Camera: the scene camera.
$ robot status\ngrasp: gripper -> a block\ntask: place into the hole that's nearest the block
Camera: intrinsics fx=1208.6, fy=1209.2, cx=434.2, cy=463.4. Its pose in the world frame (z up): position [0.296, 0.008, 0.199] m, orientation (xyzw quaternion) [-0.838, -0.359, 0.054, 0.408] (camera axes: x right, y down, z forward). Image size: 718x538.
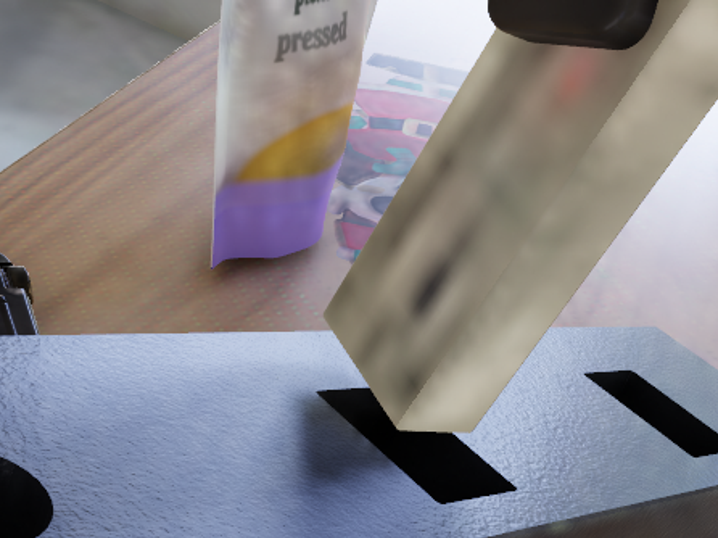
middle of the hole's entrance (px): (416, 440)
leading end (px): (395, 374)
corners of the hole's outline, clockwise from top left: (313, 390), (396, 385), (519, 490), (439, 504)
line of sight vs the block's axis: 62°
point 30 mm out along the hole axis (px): (502, 257)
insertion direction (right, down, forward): [-0.39, 0.81, 0.44]
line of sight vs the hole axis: 65°
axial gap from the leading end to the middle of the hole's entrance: 0.0048 m
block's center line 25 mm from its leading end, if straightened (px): (462, 223)
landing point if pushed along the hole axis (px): (383, 401)

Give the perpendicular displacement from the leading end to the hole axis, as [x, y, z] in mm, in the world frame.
[9.6, -3.4, 1.1]

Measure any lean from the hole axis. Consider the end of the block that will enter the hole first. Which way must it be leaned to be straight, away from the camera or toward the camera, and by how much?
Toward the camera, 6°

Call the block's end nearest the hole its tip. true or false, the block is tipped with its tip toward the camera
false

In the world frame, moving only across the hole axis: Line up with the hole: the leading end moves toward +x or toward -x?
+x

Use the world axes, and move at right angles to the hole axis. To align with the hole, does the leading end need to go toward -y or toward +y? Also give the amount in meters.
0.0034 m -y

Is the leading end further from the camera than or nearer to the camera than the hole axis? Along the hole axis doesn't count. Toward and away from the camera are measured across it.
further

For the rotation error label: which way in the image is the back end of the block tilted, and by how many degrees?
Right, 8°

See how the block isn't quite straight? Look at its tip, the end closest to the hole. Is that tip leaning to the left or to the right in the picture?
Left

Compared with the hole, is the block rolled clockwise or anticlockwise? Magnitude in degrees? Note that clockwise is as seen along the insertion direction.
8° clockwise

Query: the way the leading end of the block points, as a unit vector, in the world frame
[-0.17, -0.28, -0.95]
